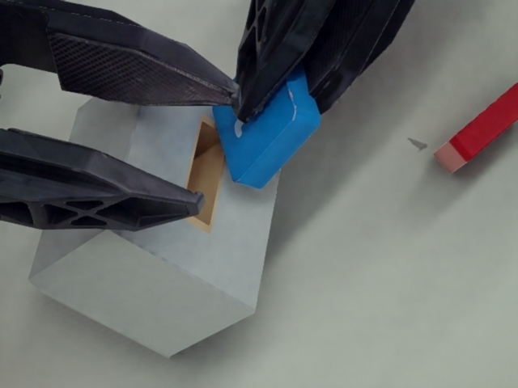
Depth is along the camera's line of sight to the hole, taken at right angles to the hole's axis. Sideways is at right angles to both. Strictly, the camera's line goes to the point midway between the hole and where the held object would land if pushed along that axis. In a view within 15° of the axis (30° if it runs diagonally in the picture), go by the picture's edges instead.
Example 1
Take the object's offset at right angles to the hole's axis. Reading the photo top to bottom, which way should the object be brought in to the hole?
Toward the bottom
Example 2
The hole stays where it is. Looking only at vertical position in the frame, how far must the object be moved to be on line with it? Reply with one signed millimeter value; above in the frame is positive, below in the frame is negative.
-1 mm
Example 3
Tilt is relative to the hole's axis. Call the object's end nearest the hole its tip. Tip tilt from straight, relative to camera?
8.9° toward the camera.
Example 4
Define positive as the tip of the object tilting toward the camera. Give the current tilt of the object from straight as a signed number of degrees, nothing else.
8.9
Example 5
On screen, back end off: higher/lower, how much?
Higher, 13.3°
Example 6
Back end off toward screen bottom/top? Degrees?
Toward screen top, 13.3°
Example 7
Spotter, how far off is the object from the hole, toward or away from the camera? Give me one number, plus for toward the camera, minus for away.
-11 mm
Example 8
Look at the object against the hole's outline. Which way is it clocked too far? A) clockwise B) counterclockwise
B
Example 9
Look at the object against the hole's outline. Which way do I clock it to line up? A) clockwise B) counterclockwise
A
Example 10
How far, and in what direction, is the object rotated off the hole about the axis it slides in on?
15.6 degrees counterclockwise
